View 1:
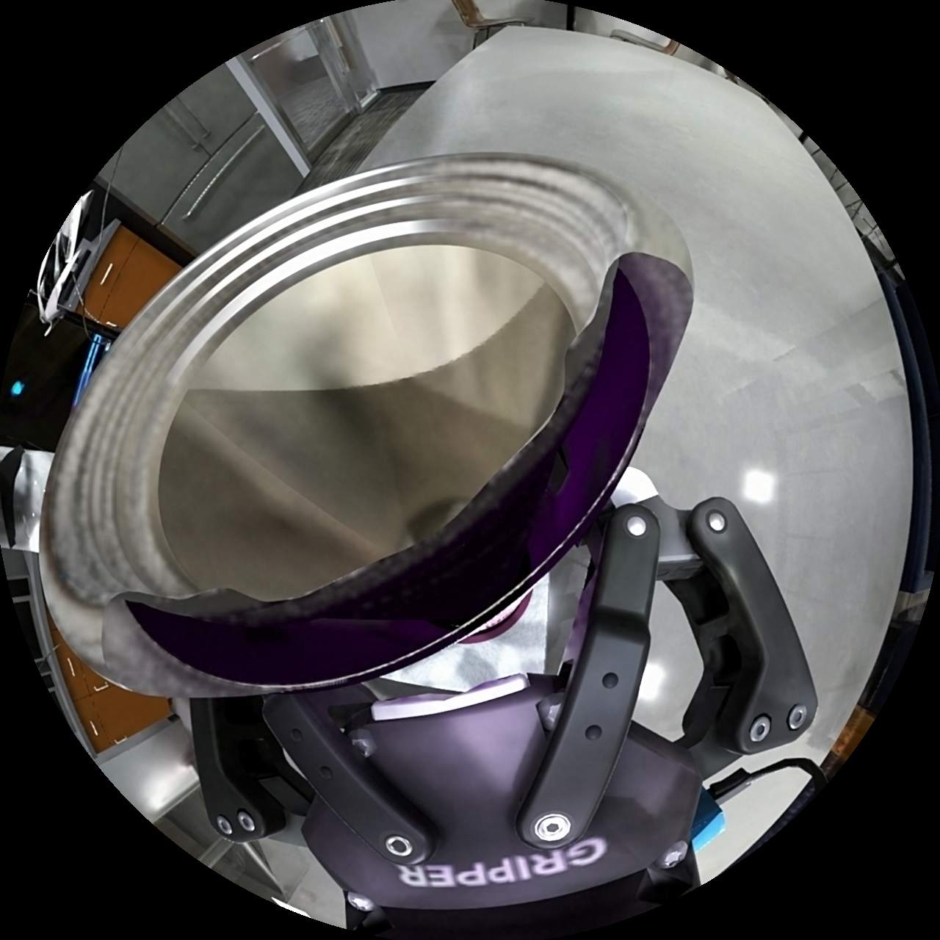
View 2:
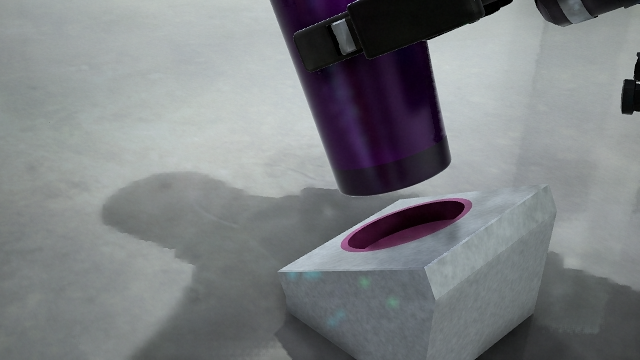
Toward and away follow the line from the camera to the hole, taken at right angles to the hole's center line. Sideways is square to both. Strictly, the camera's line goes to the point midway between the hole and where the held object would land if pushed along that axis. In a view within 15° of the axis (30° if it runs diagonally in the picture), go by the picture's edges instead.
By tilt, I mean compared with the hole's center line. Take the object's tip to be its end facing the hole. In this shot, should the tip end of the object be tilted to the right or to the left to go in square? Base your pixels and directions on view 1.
It should be tilted to the left.
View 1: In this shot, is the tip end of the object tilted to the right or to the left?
It's tilted to the right.
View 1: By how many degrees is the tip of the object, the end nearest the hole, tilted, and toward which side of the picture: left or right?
2.7° to the right
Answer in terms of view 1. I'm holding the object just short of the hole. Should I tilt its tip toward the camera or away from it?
Toward the camera.
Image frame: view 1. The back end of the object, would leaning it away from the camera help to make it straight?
Yes
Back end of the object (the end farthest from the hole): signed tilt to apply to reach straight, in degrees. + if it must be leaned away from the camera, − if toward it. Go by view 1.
3.8°
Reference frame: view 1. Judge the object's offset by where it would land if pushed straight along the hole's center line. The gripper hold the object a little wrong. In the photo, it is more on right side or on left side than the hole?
Right side
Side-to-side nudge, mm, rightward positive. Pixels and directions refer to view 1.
-1.6 mm
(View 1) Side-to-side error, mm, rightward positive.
1.6 mm
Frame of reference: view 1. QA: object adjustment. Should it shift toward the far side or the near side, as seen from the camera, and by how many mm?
Far side, 2.9 mm
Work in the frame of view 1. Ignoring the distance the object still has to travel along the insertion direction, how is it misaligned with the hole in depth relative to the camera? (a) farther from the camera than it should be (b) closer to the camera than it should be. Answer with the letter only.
b
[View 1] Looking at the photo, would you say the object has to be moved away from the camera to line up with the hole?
Yes
